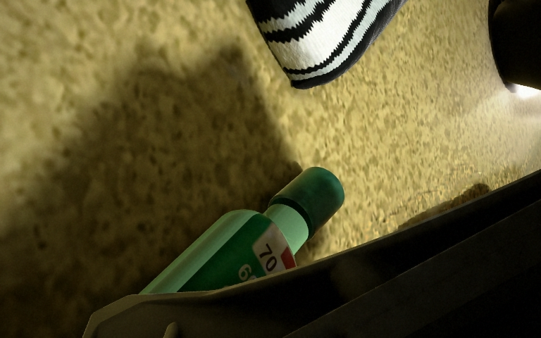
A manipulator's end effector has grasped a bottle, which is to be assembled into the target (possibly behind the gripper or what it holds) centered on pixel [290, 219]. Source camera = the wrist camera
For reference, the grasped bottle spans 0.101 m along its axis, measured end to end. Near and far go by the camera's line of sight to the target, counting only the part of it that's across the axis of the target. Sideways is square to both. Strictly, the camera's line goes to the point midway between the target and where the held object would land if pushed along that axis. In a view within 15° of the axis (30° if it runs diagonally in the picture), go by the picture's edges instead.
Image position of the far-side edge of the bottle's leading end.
(275, 235)
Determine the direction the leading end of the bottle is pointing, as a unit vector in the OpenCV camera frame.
[0.53, -0.49, 0.69]
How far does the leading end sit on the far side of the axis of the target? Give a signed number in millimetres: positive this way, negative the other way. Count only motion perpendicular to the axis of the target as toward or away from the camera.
-1.9
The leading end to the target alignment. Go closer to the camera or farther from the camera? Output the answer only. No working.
farther
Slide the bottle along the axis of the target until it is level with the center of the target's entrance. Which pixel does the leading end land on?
(293, 218)
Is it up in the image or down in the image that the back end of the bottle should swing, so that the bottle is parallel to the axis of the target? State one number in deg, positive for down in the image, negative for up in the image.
-3
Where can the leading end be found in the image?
(286, 224)
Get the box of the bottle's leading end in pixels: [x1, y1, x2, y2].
[266, 203, 308, 244]
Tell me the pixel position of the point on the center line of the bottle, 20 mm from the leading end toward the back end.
(258, 256)
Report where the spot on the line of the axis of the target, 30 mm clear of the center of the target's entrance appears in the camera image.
(243, 264)
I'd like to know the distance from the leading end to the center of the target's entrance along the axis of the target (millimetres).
4.8
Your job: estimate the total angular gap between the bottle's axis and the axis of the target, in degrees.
3
